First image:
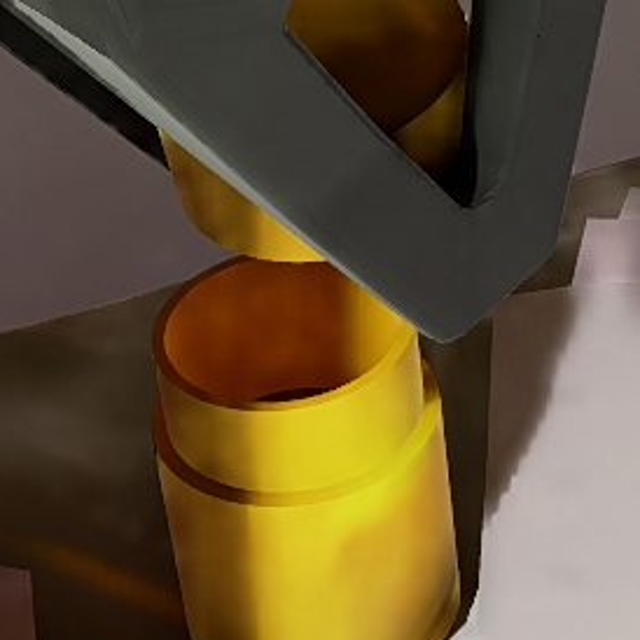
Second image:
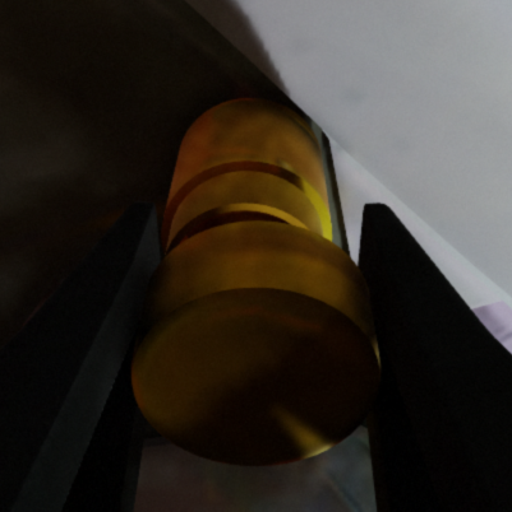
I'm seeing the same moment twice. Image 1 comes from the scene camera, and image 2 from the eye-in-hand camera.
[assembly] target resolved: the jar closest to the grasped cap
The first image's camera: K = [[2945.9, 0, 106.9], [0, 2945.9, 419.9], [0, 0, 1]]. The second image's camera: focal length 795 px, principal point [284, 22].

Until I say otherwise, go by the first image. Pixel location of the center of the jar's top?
[282, 326]
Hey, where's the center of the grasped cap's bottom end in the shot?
[332, 153]
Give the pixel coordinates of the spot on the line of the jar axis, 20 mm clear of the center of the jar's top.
[256, 148]
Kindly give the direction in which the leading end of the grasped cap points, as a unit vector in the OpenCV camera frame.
[0.25, 0.70, 0.67]
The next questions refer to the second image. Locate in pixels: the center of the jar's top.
[245, 275]
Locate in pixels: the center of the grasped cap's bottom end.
[257, 311]
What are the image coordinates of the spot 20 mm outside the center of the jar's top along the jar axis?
[240, 373]
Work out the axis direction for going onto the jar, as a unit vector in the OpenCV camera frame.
[-0.02, -0.30, 0.95]
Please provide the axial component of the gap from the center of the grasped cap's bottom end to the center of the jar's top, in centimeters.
1.68 cm
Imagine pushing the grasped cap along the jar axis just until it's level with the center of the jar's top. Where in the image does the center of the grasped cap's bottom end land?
[259, 236]
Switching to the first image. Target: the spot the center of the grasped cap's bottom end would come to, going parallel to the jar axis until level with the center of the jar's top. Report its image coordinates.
[351, 301]
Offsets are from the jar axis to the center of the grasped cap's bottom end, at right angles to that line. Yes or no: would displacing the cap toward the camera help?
Yes
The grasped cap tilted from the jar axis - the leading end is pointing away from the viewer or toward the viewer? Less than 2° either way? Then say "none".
away
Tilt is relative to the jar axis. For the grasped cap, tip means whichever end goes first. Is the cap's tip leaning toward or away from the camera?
It's leaning away from the camera.
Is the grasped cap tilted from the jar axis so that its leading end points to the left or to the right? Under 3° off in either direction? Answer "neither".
right
